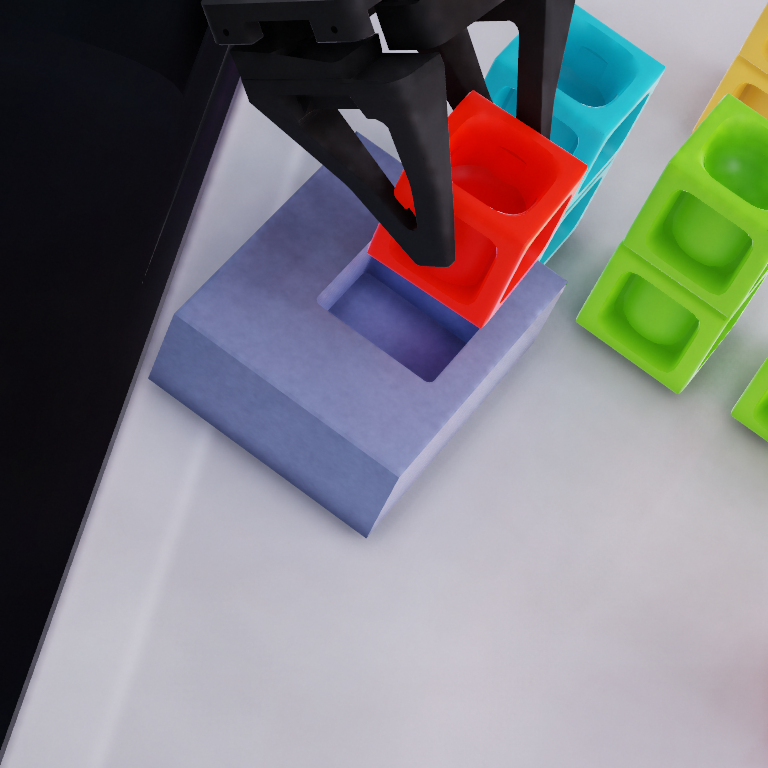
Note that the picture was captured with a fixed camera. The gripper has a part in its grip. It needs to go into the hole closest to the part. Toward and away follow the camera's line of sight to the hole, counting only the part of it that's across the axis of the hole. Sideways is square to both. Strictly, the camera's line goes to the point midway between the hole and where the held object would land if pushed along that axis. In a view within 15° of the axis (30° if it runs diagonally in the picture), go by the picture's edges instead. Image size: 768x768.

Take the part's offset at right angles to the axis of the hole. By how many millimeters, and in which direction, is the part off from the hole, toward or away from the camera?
6.0 mm away from the camera
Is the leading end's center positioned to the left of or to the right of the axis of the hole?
Right
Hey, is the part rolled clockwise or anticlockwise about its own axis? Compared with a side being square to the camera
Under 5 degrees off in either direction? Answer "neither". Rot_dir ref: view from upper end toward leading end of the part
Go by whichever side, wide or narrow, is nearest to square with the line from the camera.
Clockwise
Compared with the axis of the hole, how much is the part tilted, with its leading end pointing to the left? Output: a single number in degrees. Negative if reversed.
-0.8
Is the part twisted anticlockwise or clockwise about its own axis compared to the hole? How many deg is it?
Anticlockwise, 2.0 degrees
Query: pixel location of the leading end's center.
x=455, y=252
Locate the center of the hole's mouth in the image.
x=409, y=301
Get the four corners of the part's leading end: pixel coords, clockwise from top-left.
x=431, y=175, x=545, y=250, x=480, y=332, x=363, y=254
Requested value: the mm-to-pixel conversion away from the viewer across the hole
2.3
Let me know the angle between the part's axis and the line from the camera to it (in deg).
42.4 degrees
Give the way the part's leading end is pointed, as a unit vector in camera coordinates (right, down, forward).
[-0.28, 0.57, 0.77]
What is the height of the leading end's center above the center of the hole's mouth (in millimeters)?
24.2 mm
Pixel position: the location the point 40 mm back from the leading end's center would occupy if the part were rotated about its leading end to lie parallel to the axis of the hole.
x=496, y=173
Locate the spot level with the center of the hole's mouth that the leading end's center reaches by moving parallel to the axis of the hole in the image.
x=432, y=298
